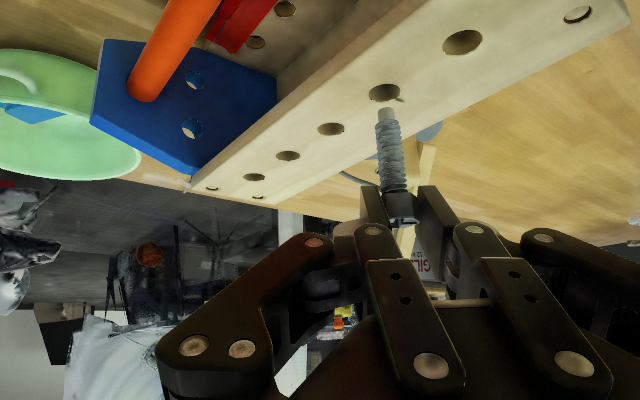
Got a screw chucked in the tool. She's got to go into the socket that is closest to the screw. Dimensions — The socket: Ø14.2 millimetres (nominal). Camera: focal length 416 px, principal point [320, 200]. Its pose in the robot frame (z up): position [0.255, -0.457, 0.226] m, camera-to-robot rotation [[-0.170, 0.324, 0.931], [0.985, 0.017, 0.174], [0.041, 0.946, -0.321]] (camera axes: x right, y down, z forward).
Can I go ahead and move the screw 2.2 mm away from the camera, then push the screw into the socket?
Yes. It's already straight, so go ahead.
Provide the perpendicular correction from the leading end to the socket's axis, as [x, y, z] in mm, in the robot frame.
[2.0, 1.0, 0.0]
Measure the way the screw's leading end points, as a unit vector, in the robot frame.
[-0.01, -0.01, -1.00]
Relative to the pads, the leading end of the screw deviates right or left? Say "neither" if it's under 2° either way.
neither
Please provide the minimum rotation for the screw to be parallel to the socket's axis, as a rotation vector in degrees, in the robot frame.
[0, -1, 0]
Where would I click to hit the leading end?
[385, 110]
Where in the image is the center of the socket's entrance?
[384, 93]
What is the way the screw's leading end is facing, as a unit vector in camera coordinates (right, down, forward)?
[-0.04, -0.95, 0.31]
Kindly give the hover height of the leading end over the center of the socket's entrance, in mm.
10.2
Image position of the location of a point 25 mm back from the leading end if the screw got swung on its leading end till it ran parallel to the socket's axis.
[391, 162]
